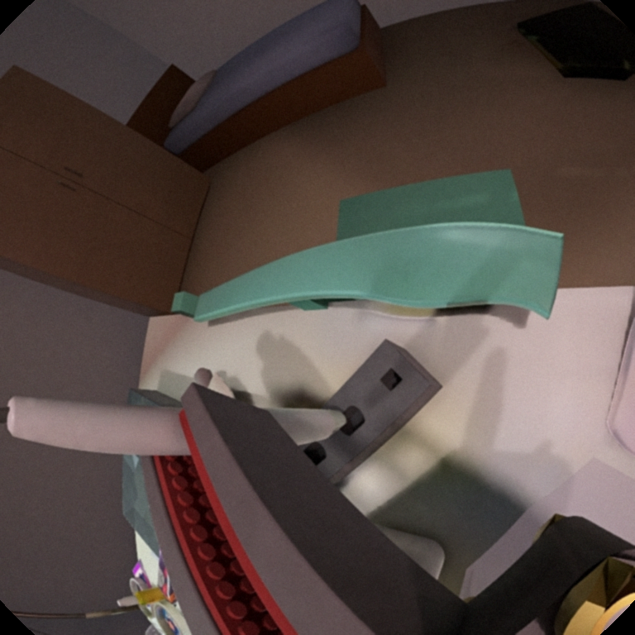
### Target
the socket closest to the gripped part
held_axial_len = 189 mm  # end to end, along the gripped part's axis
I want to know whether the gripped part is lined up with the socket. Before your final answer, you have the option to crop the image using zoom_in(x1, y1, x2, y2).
zoom_in(240, 360, 370, 490)
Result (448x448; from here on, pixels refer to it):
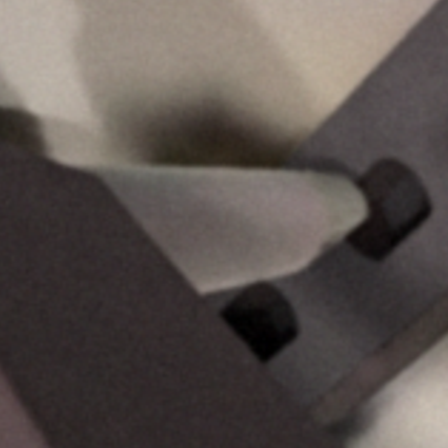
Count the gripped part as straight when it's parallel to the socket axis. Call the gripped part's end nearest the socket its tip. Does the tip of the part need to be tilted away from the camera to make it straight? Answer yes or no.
no
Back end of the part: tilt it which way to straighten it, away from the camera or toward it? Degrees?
Away from the camera, 10°
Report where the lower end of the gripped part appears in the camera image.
(341, 215)
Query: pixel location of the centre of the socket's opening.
(381, 209)
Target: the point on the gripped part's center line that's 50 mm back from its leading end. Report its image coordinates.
(180, 233)
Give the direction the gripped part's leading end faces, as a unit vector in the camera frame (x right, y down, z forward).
[0.40, 0.29, 0.87]
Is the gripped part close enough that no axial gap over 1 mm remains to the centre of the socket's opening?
No
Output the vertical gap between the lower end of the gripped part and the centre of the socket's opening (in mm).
12.5 mm
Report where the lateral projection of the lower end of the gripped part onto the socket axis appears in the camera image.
(343, 213)
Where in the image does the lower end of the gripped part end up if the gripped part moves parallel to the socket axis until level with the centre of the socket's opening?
(379, 210)
